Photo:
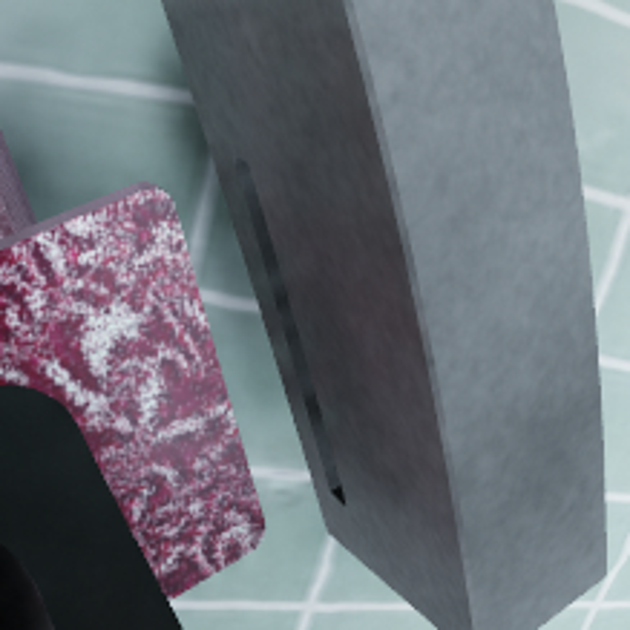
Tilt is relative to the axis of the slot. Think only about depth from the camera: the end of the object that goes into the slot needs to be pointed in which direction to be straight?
Toward the camera

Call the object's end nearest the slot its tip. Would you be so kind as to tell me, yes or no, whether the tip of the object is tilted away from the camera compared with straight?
Yes

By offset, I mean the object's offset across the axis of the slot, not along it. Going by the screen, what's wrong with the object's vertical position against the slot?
It's high

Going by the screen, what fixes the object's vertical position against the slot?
Bring it lower

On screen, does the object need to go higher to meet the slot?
No

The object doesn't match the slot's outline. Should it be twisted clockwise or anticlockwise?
clockwise

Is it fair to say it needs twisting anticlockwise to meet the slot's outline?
No

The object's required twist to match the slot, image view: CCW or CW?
CW
